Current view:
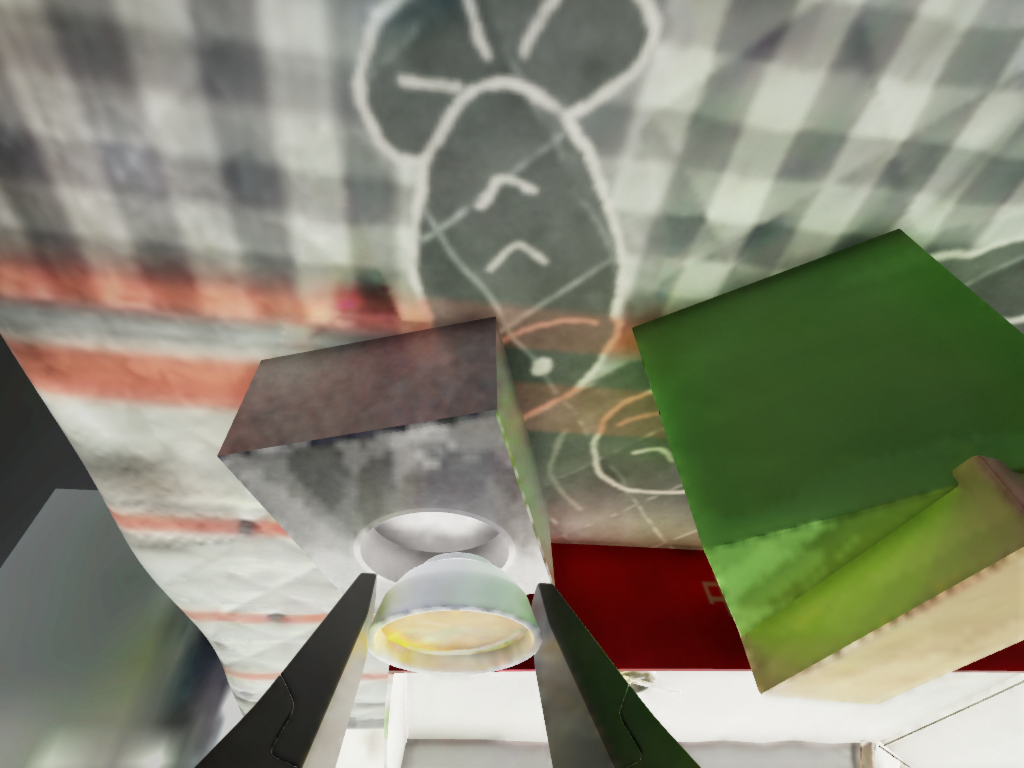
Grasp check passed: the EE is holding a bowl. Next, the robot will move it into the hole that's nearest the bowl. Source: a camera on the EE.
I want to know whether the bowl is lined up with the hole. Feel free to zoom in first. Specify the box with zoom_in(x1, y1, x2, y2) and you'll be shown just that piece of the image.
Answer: zoom_in(290, 440, 600, 750)
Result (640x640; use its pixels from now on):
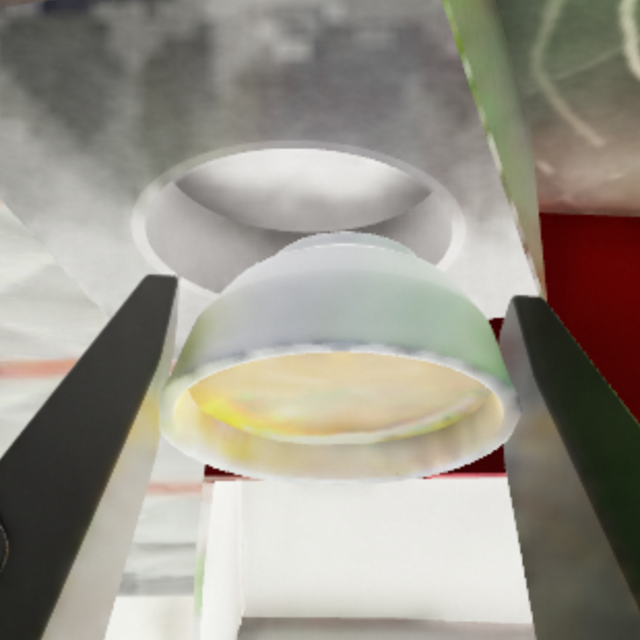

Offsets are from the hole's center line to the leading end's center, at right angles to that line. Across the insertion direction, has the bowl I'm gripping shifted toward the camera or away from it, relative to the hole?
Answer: It has shifted away from the camera.

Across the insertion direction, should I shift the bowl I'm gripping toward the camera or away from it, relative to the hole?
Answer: I should shift it toward the camera.
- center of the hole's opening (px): x=300, y=235
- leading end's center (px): x=346, y=268
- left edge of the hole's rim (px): x=145, y=231
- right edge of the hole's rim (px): x=451, y=239
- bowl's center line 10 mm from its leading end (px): x=343, y=346
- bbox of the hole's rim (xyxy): [145, 148, 452, 306]
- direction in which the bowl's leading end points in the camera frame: [-0.03, -0.70, 0.72]
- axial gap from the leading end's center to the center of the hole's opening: 3.3 mm
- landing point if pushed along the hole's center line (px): x=347, y=244
